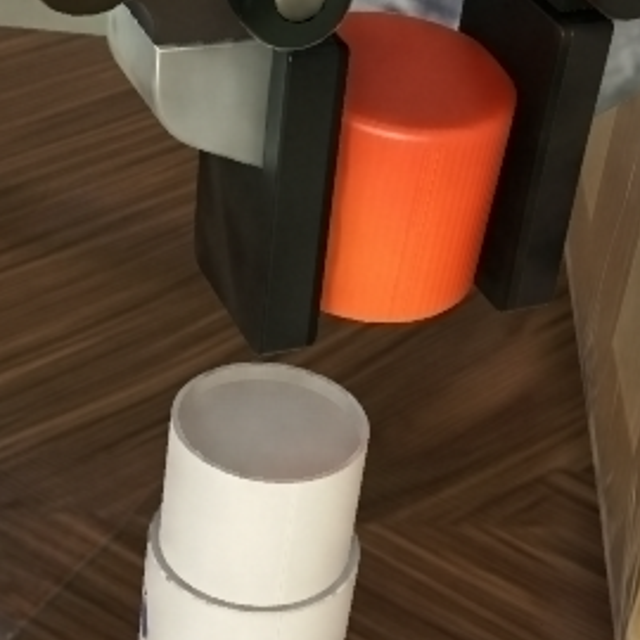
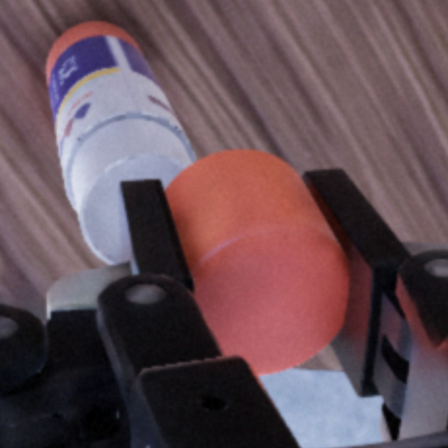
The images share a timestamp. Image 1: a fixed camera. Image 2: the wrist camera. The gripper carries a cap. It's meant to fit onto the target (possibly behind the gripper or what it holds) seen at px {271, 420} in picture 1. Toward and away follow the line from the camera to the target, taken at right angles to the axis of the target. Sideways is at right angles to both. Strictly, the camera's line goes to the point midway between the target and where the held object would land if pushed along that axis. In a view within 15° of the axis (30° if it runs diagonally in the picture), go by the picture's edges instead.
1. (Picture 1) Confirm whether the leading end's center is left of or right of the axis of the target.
right
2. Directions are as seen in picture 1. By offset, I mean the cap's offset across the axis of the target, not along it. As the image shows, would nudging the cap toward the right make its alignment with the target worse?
Yes
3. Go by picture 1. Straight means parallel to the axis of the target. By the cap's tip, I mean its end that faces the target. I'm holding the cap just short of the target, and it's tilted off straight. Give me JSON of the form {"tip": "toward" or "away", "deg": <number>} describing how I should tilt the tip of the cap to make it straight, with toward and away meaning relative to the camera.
{"tip": "toward", "deg": 4}
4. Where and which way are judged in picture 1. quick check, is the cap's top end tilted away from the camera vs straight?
no
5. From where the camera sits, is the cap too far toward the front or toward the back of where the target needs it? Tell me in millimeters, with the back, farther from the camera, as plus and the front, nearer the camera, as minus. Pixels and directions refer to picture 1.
+10.8 mm
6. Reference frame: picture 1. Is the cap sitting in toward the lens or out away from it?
out
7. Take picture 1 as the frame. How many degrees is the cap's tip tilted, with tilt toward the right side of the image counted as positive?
-2°
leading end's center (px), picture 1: (363, 253)
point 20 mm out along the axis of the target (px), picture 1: (290, 279)
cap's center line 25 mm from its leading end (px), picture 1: (400, 70)
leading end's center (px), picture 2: (232, 222)
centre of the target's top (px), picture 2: (144, 214)
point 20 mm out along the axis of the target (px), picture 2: (161, 263)
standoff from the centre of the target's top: 18.5 mm
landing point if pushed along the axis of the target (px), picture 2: (210, 180)
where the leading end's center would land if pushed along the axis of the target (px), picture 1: (343, 378)
